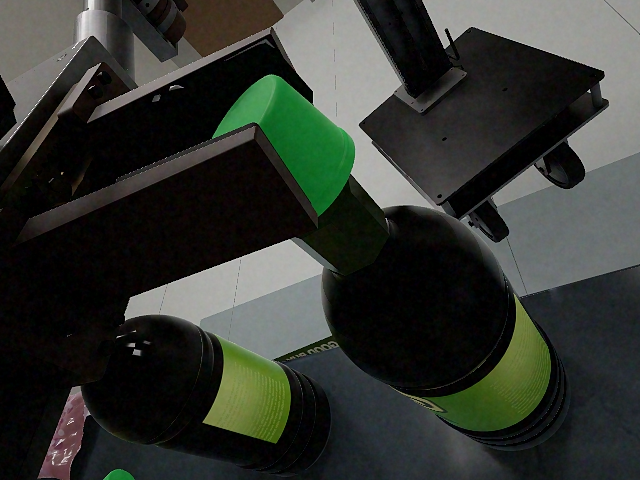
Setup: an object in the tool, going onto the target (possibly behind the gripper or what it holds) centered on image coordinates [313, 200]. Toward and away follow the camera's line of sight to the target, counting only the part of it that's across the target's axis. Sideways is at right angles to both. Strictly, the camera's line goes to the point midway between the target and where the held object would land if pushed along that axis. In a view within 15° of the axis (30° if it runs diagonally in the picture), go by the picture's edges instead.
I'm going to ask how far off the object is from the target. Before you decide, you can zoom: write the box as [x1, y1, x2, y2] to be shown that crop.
[210, 90, 450, 330]
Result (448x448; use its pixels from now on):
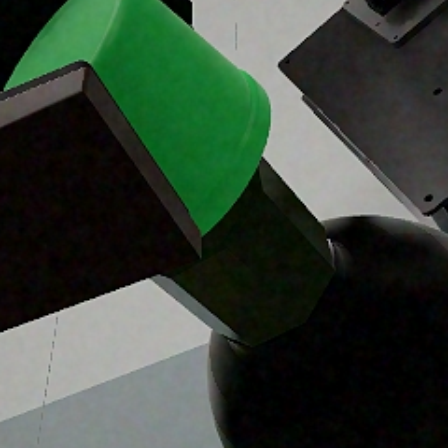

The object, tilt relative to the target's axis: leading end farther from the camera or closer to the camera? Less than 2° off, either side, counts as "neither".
closer

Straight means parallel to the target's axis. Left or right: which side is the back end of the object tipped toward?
Left

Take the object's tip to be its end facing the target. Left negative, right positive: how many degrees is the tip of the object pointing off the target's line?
7.4°
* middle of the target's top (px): (193, 205)
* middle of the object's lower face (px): (191, 168)
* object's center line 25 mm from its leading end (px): (51, 60)
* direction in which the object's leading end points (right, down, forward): [0.69, 0.46, 0.56]
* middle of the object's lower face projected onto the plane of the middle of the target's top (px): (207, 184)
